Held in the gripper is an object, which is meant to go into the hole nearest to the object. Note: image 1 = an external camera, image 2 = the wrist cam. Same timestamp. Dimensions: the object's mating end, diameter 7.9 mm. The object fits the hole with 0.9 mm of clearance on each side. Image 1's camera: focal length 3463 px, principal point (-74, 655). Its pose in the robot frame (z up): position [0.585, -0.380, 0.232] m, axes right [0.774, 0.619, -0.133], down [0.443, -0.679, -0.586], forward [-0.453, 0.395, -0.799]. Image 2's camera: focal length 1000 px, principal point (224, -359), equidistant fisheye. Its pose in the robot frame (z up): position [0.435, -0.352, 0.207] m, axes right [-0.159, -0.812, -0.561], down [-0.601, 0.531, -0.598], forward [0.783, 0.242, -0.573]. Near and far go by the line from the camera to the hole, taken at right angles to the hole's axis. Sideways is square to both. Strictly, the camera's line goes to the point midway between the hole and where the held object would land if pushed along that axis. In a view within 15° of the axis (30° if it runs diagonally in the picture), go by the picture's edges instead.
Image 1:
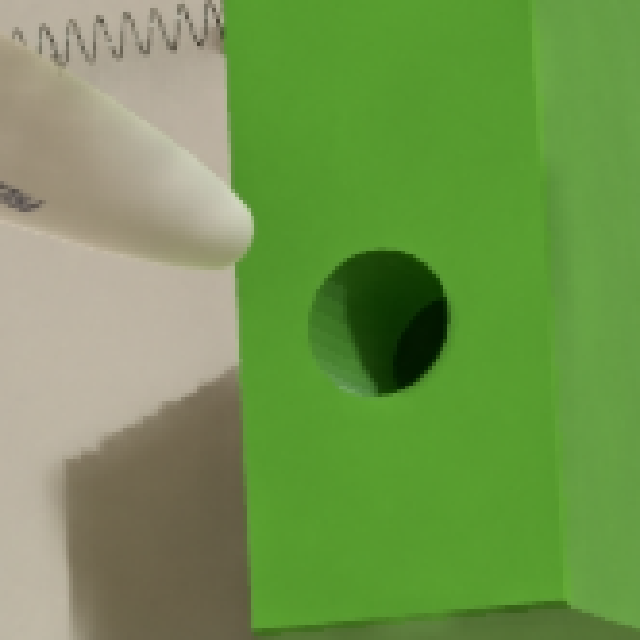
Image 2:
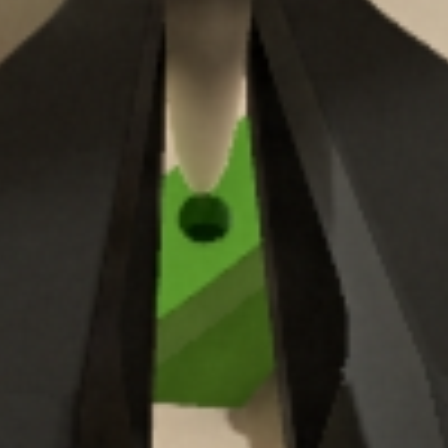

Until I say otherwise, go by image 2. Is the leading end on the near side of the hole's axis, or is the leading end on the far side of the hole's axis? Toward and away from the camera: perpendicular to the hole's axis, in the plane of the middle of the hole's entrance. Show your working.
Image 2: leading end at (201, 181), hole at (204, 218)
Image 1: leading end at (221, 233), hole at (378, 322)
Let g be the gap along the axis, d the offset away from image 2's camera, and s the offset to the right in image 2
s ≈ -0.4 mm
In image 2 it looks 6.1 mm out along the axis: 0.33 g + 0.94 d = 6.1
In image 1 it looks 10.6 mm out along the axis: 0.39 g - 0.91 d + 0.11 s = 10.6
Solving: g = 23.3 mm, d = -1.7 mm
Final answer: near side
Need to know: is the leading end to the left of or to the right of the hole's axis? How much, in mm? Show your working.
Leading end at (201, 181), hole at (204, 218)
Gap along the axis ≈ 23.2 mm
Pushed straight in, it lands at (202, 227)
Its miss has a component of 2.4 px left
Scale that way ≈ 5.77 px/mm
Offset = 2.4 / 5.77 = 0.4 mm
Final answer: 0.4 mm left
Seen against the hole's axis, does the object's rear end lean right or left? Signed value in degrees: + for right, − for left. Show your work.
Leading end at (201, 181)
50 mm back along its center line: (205, 39)
If it were straight, that would be at (198, 21)
The difference has a component of 6.9 px right
At about 8.85 px/mm, that's 6.9 / 8.85 = 0.8 mm
Its rear end leans asin(0.8 / 50) = 1° that way, so its leading end points left
Final answer: 1
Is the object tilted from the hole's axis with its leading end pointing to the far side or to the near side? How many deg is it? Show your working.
If it were straight, the object would be seen about 22° from end-on
It's seen about 19° from end-on
Its rear end leans 22 - 19 = 3° to the near side, so its leading end points to the far side
Final answer: 3 deg to the far side
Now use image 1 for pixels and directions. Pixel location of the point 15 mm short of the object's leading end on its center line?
(103, 178)
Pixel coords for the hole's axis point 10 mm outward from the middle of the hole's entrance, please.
(321, 295)
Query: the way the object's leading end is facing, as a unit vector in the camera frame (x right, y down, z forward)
[0.51, 0.10, 0.86]
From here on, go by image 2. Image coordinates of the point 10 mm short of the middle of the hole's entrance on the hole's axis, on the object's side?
(204, 199)
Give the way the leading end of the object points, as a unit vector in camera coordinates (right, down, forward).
[-0.03, 0.76, 0.64]
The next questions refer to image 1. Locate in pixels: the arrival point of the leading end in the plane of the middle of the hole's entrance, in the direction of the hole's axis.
(360, 303)
